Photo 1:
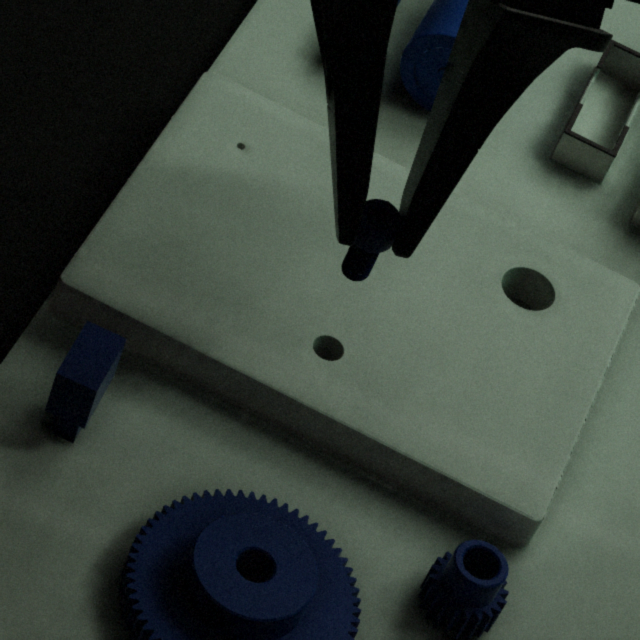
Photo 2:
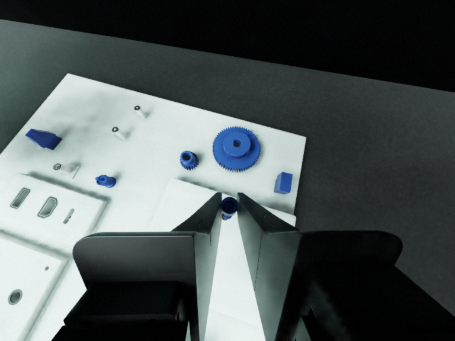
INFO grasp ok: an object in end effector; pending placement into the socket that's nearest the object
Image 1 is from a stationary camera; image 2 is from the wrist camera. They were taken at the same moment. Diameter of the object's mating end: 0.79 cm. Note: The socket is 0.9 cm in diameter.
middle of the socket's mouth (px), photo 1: (328, 347)
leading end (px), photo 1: (355, 269)
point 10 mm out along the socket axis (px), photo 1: (338, 325)
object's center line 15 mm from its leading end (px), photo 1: (368, 242)
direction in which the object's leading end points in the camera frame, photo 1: [-0.21, 0.46, 0.86]
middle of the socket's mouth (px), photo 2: (225, 216)
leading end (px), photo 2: (227, 214)
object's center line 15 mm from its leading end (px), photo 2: (228, 209)
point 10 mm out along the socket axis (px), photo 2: (225, 216)
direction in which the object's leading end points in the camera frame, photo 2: [-0.05, 0.50, 0.86]
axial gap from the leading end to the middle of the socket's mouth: 35 mm
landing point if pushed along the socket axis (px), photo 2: (227, 214)
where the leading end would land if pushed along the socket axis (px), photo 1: (320, 349)
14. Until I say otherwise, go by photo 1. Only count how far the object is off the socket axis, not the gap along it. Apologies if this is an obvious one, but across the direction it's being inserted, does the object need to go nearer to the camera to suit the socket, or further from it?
further
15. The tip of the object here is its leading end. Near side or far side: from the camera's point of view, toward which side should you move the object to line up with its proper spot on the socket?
Far side
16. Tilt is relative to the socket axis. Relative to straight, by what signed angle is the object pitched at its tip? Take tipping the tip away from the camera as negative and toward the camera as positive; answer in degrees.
-13°
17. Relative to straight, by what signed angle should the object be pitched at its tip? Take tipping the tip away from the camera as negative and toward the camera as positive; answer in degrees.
+13°
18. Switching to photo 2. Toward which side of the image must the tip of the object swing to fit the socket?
Right
